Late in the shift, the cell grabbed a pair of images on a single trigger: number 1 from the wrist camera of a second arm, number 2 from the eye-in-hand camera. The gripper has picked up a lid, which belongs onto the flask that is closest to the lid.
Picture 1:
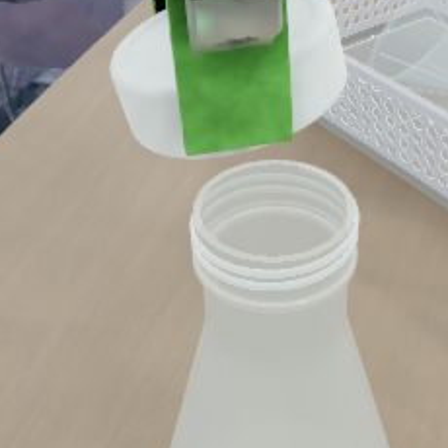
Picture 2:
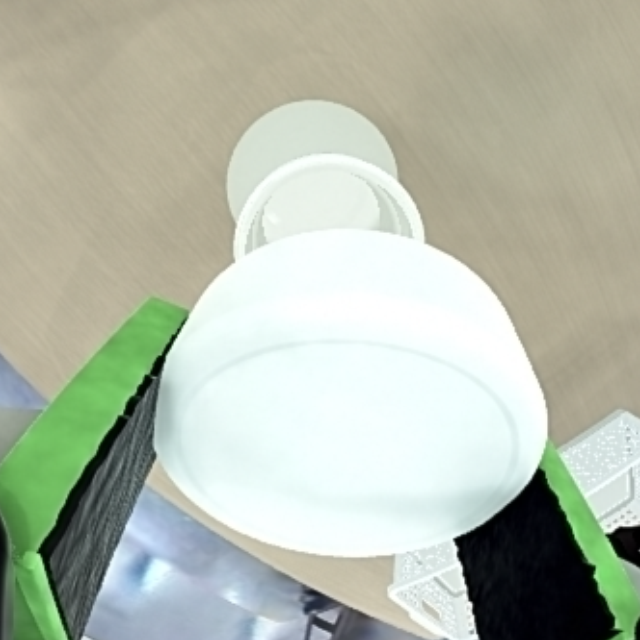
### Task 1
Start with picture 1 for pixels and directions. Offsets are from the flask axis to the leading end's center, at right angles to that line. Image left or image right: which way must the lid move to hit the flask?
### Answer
Image right
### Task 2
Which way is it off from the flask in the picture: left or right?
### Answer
Left
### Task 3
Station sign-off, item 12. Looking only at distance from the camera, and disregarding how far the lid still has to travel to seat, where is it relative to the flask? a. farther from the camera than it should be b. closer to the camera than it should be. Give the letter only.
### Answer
b
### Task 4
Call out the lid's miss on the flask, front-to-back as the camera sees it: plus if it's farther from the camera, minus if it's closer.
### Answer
-5.7 mm
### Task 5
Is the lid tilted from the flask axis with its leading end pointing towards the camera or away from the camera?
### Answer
Towards
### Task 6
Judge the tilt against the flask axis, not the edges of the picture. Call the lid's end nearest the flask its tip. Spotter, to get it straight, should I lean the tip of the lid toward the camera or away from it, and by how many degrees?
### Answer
Away from the camera, 2°
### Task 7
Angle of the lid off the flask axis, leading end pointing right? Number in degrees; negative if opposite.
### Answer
12
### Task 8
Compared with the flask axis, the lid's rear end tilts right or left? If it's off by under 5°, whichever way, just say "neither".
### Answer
Left
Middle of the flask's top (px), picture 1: (274, 206)
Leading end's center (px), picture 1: (238, 95)
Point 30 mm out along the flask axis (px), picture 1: (273, 115)
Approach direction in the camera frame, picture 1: [0.00, 0.77, 0.64]
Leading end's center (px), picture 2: (349, 384)
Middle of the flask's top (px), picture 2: (330, 255)
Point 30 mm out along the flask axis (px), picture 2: (342, 303)
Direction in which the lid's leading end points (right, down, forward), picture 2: [0.04, -0.55, 0.83]
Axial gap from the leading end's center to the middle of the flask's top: 39.5 mm
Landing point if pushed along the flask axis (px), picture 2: (331, 296)
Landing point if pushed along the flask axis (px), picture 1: (243, 220)
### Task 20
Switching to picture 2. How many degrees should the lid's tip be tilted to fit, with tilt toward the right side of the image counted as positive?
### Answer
-10°
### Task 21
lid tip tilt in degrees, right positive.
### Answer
10
